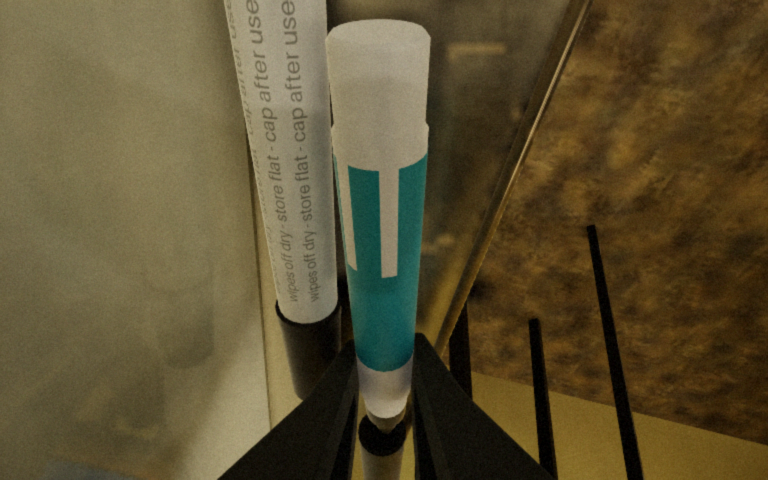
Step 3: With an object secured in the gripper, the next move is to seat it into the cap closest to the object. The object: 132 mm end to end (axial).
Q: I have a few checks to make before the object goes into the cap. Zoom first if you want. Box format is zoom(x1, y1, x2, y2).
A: zoom(340, 360, 440, 460)
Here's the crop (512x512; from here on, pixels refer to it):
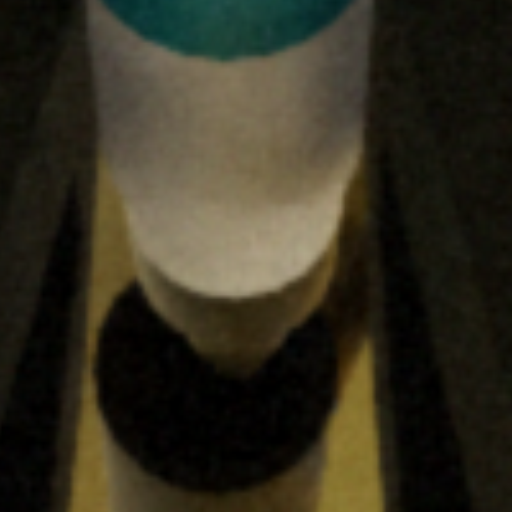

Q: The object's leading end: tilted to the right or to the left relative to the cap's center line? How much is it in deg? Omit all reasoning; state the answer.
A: 1° right

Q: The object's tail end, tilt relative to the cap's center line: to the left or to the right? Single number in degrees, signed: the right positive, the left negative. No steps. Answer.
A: -1

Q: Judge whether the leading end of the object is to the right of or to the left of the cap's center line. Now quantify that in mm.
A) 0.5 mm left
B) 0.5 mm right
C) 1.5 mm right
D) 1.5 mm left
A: C

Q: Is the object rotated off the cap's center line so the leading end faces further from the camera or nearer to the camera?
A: further

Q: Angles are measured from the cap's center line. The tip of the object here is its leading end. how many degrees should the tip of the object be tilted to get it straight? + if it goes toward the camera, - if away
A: +4°

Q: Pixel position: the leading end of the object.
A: (237, 362)

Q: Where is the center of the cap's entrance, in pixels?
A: (215, 363)

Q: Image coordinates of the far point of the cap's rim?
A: (218, 267)

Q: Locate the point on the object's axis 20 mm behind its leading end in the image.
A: (234, 236)

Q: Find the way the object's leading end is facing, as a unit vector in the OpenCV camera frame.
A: [0.01, 0.74, 0.67]

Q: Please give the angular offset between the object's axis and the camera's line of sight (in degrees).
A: 21

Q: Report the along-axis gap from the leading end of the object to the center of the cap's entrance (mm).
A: 1.2

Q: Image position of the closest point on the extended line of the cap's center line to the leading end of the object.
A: (216, 355)

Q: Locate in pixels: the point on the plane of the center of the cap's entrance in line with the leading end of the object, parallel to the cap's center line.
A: (236, 371)

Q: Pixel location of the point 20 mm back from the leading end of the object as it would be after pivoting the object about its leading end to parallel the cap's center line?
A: (241, 214)
